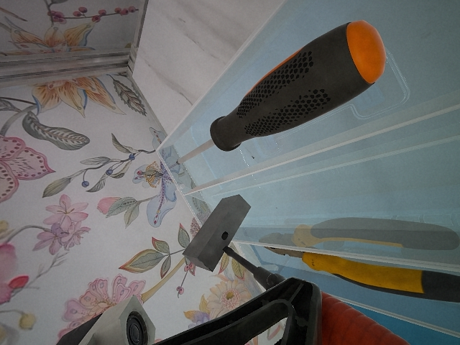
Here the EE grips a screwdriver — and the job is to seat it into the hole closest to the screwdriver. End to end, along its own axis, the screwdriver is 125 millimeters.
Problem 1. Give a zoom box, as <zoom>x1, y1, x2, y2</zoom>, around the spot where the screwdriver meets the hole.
<zoom>170, 210, 270, 310</zoom>
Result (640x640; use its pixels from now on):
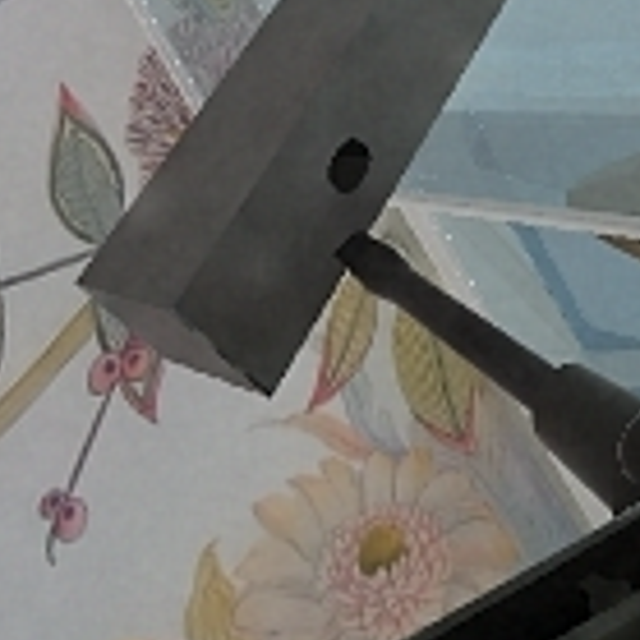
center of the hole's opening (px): (349, 165)
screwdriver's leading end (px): (345, 243)
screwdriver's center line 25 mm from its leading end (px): (439, 312)
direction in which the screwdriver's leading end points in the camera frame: [-0.43, 0.06, 0.90]
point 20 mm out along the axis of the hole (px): (440, 170)
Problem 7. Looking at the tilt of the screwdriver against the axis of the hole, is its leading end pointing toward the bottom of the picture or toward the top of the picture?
up
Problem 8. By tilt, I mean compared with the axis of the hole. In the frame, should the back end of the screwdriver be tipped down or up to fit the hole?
up
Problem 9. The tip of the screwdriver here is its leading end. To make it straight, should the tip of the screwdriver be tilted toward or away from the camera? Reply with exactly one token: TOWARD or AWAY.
TOWARD
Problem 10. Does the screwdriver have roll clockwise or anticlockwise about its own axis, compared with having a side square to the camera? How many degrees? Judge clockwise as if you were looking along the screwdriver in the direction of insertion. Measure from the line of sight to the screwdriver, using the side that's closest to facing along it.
Unclear from this view: somewhere between 22 degrees clockwise and 7 degrees anticlockwise. A closer look or another angle would help.
